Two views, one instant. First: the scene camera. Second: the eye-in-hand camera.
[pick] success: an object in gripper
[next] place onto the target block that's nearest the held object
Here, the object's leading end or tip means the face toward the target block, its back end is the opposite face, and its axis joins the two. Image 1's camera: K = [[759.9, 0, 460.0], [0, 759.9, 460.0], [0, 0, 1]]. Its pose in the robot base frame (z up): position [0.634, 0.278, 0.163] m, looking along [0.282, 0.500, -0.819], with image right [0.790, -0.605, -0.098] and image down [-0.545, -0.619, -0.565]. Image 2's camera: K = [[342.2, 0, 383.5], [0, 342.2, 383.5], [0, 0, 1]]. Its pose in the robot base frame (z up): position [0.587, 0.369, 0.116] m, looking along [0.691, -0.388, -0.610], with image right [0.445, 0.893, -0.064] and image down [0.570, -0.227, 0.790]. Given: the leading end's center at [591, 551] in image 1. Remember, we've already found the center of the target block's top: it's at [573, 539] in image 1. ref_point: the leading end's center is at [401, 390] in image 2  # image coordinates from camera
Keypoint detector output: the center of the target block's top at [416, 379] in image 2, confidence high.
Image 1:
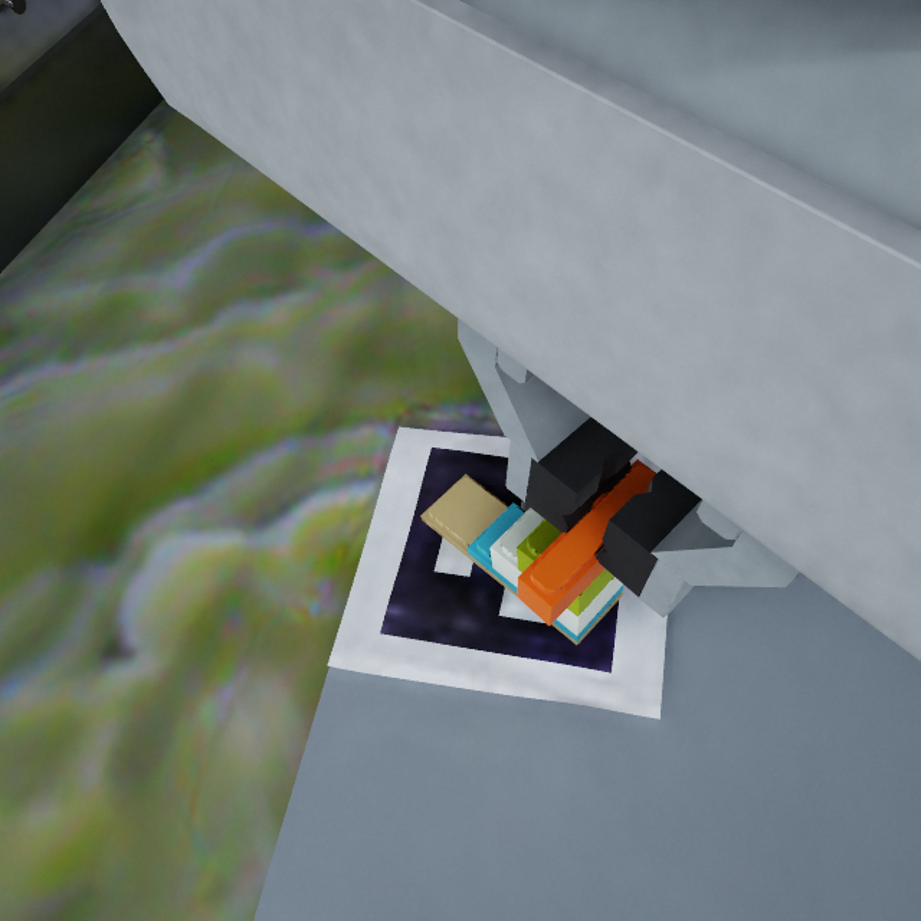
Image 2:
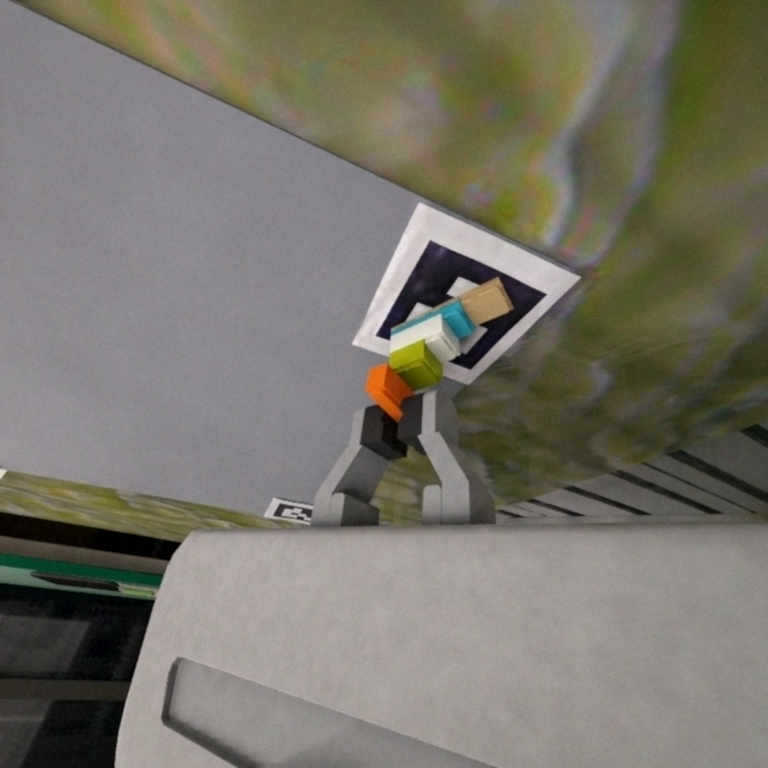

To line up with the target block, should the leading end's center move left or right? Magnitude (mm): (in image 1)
3.5 mm left

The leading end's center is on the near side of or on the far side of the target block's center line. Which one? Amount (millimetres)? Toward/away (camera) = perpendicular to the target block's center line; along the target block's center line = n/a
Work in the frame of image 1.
4.7 mm to the near side

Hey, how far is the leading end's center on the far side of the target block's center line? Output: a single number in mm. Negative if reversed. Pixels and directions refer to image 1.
-4.7

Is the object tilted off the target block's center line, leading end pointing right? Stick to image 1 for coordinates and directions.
no

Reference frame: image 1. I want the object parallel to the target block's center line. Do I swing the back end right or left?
left

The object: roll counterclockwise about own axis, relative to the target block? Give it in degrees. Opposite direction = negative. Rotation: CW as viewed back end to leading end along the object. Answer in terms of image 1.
-2

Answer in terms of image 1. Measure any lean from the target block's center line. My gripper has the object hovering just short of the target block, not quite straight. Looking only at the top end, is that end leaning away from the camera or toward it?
Toward the camera.

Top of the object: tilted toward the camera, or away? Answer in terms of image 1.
Toward
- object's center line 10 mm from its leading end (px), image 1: [597, 528]
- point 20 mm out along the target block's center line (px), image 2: [416, 423]
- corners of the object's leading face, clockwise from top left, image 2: [369, 368], [387, 363], [429, 409], [412, 413]
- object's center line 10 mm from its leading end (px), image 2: [398, 412]
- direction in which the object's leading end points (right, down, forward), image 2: [0.15, -0.80, 0.59]
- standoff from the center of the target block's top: 4.5 mm
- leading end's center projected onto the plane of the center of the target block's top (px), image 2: [401, 381]
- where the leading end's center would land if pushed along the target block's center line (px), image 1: [590, 562]
